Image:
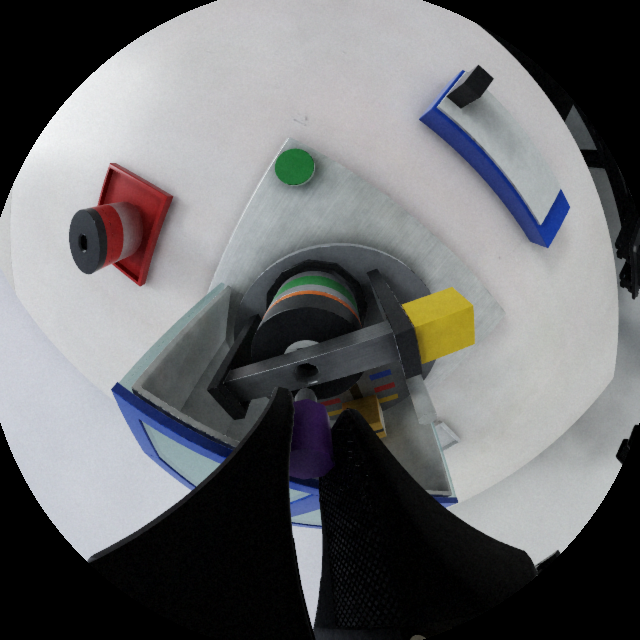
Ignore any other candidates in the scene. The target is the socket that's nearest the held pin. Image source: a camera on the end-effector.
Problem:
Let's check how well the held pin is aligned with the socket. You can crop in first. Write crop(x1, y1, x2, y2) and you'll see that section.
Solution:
crop(210, 320, 360, 470)
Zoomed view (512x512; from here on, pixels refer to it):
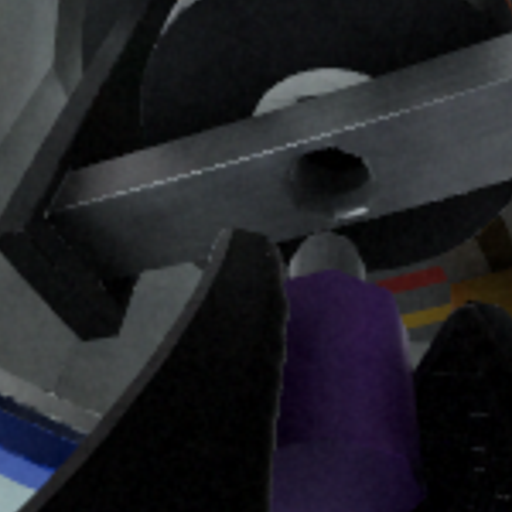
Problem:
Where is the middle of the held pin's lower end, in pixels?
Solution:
(327, 249)
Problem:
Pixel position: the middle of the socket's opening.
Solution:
(331, 184)
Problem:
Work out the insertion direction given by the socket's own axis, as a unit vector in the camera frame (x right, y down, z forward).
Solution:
[0.05, -0.48, 0.88]
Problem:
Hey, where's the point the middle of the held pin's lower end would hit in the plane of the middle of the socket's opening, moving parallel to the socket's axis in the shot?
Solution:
(330, 227)
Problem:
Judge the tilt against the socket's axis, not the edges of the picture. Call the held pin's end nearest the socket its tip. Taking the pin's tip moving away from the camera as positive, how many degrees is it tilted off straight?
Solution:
9.7°
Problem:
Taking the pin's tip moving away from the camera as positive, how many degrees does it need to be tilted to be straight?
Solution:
-9.7°
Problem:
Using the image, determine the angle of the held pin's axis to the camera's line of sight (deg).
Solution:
37.5
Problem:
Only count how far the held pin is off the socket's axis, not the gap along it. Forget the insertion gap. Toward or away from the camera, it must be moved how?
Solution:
Toward the camera
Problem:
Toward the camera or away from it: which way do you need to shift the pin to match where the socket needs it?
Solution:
Toward
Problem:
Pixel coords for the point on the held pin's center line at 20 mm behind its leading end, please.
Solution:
(326, 368)
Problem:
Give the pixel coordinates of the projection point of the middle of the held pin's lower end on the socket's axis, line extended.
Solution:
(328, 206)
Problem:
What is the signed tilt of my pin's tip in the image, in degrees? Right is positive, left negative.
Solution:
-3.9°
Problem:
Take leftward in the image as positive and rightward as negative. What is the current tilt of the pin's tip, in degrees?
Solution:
3.9°
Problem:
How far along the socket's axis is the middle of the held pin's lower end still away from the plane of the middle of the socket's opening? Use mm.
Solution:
3.8 mm
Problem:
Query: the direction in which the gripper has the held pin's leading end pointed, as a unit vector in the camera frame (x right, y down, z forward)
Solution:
[-0.04, -0.33, 0.94]
